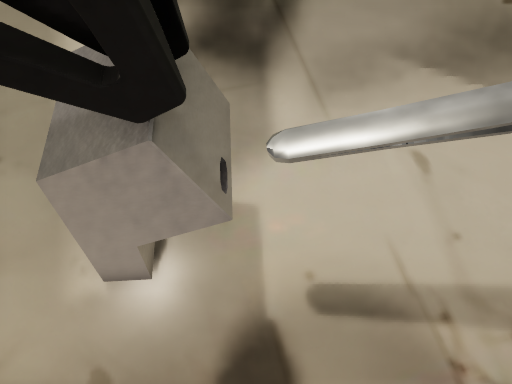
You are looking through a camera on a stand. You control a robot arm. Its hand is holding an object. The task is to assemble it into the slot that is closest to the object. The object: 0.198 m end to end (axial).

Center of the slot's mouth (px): [223, 175]
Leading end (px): [267, 149]
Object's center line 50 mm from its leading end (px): [442, 119]
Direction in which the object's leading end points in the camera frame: [-0.98, 0.16, 0.15]
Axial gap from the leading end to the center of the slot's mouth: 16.0 mm
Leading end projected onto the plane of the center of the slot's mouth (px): [219, 164]
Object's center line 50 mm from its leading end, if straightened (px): [442, 92]

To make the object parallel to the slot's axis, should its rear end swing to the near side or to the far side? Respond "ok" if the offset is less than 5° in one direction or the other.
Near side

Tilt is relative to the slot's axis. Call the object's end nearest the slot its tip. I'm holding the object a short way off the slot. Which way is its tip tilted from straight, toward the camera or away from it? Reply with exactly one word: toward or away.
toward
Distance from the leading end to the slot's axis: 3.5 mm
